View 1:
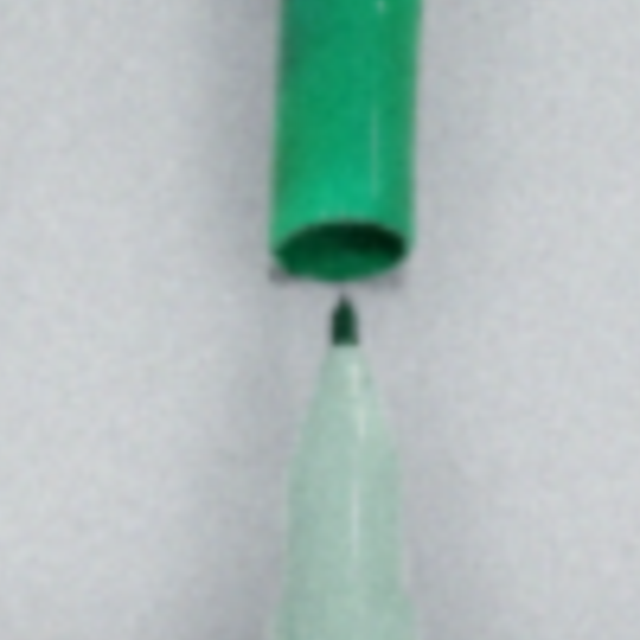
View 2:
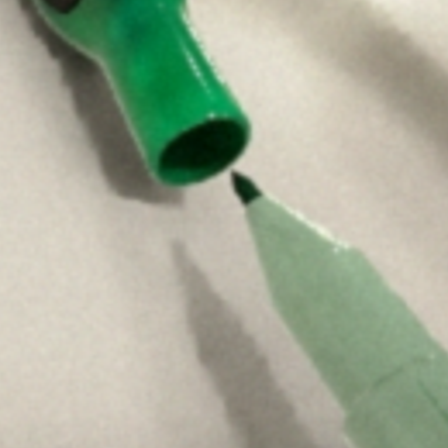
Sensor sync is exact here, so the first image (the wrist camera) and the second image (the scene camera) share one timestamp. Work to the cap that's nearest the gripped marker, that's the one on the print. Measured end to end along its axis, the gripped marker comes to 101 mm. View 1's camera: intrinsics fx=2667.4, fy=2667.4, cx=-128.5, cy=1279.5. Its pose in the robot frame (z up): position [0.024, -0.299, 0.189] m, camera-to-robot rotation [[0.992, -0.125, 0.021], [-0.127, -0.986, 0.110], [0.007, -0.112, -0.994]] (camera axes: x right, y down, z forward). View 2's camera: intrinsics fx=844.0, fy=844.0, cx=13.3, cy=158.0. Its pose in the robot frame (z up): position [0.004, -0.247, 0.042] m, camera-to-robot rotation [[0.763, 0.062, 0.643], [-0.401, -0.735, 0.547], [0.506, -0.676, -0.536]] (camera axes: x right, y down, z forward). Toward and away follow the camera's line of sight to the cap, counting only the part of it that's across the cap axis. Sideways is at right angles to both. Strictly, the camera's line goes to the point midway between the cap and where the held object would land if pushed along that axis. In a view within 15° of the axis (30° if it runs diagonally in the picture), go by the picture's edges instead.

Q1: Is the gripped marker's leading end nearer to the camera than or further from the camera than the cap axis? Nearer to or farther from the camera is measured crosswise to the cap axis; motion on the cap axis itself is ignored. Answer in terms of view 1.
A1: nearer
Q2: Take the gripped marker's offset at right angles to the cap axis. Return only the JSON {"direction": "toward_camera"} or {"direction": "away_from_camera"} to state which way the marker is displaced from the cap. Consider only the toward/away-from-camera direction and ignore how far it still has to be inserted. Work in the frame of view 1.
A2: {"direction": "toward_camera"}
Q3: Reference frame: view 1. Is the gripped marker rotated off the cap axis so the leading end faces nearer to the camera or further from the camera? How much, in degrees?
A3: further, 8°
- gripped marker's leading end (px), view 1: [343, 291]
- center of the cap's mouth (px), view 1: [341, 250]
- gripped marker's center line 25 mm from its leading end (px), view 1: [343, 618]
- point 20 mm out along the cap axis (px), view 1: [338, 525]
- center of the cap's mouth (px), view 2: [201, 152]
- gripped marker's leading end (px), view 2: [230, 169]
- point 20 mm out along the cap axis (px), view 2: [300, 335]
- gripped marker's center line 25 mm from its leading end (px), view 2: [406, 399]
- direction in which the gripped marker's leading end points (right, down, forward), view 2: [-0.32, -0.64, 0.70]
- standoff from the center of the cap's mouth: 0.38 cm
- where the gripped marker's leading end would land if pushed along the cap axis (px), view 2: [213, 139]
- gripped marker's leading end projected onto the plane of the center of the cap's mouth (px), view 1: [344, 238]
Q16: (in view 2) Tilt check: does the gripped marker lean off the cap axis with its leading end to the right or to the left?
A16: left
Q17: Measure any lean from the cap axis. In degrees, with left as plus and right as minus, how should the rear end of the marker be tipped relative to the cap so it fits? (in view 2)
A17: +7°
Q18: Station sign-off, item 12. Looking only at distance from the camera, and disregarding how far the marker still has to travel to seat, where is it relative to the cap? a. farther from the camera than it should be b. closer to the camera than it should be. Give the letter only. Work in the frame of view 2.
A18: b
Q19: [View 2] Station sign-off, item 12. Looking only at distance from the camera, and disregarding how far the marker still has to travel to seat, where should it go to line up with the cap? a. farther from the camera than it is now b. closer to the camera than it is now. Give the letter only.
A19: a
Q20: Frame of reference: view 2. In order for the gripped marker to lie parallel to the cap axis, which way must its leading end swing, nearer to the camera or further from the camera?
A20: nearer
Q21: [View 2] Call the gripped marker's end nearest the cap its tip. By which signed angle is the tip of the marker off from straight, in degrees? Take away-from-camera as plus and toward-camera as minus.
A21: +5°
